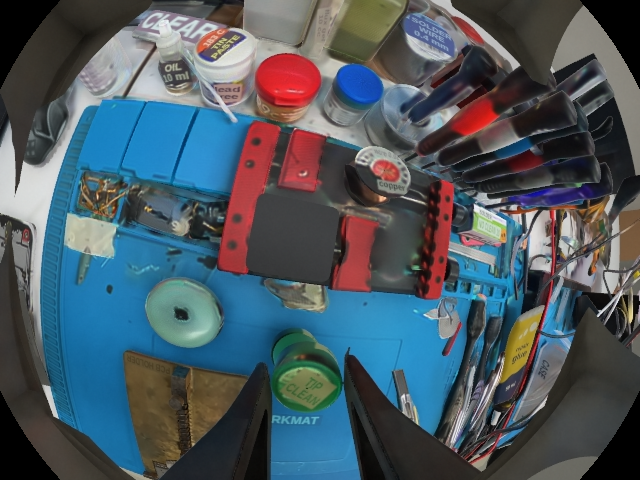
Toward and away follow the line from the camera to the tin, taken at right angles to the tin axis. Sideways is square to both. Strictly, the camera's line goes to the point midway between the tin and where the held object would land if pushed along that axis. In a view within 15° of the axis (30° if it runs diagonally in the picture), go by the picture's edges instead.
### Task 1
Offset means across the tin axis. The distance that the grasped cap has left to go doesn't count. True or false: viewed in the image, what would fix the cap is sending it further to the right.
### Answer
False

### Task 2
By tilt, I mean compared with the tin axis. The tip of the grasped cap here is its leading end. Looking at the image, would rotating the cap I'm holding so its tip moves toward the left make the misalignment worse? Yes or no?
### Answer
No

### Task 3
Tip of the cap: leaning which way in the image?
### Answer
Right

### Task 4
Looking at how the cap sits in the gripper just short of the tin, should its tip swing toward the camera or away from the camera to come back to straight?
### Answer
Its tip should swing 4° toward the camera.

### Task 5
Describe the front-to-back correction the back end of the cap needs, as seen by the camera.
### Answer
Leaning away from the camera

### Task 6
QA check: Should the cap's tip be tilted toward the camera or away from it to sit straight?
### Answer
The tip should be tilted 4° toward the camera.

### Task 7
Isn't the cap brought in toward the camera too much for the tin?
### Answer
Yes

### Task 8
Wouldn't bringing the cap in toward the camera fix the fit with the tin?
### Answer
No
